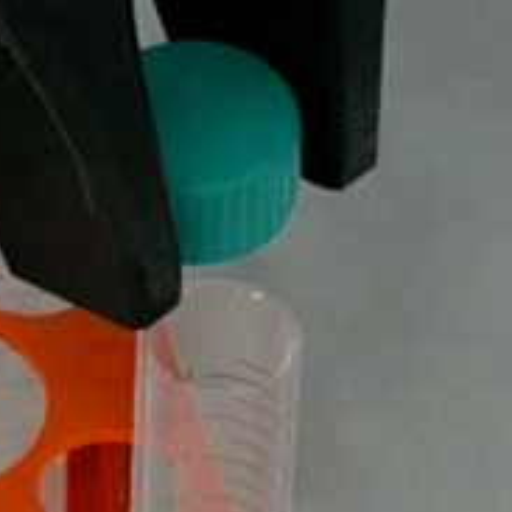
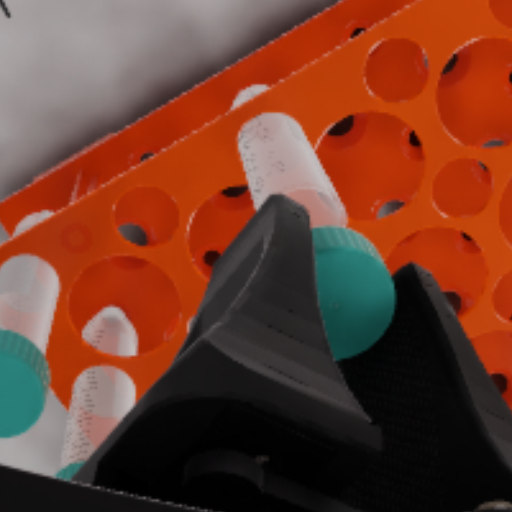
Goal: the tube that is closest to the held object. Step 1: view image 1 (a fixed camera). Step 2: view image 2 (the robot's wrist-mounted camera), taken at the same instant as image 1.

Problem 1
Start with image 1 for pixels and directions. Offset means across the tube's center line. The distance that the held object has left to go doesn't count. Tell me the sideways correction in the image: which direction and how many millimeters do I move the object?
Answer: Right, 3.7 mm
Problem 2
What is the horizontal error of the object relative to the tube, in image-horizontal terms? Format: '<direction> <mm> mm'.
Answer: left 3.7 mm
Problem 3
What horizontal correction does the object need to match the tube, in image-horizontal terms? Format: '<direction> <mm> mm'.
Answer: right 3.7 mm
